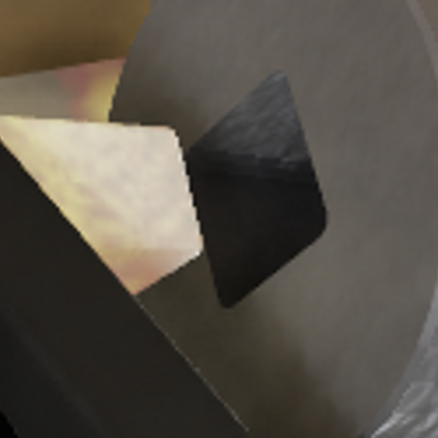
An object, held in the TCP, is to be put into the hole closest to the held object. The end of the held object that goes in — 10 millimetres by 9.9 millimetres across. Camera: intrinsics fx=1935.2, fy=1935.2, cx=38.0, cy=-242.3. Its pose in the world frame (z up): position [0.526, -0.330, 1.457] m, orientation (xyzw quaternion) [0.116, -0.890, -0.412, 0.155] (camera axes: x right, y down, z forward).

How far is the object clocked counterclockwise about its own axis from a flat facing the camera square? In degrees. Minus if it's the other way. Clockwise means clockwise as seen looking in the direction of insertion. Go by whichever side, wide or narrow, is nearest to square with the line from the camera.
23.9
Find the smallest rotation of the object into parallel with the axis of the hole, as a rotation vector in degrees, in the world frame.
[0, 2, -4]
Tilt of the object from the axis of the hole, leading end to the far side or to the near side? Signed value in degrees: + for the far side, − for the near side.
-2.1
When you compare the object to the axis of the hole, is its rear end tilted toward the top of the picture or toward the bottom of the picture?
Down
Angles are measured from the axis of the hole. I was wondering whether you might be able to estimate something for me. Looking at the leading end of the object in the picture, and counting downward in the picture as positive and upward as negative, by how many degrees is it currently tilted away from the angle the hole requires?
-3.7°
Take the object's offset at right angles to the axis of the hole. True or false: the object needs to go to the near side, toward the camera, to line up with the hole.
True
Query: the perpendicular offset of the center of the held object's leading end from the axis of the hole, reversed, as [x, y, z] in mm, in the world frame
[-0.5, -2.3, -1.3]
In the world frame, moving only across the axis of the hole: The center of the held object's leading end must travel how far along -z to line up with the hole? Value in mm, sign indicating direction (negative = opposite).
1.3
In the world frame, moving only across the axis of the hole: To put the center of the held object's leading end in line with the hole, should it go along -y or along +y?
-y
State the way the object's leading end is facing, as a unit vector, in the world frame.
[-0.99, 0.14, -0.04]
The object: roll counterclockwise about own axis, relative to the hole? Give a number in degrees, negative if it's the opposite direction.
-3.8
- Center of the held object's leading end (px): (163,212)
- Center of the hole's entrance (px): (252,189)
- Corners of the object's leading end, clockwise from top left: (119,173), (179,123), (210,254), (146,299)
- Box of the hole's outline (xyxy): [180, 64, 332, 314]
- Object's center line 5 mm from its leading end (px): (104,210)
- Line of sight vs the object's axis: 55.9°
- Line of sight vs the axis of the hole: 51.2°
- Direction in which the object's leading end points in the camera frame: [0.86, 0.14, 0.49]
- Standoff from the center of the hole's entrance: 7.0 mm
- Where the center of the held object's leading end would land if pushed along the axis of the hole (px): (238,220)
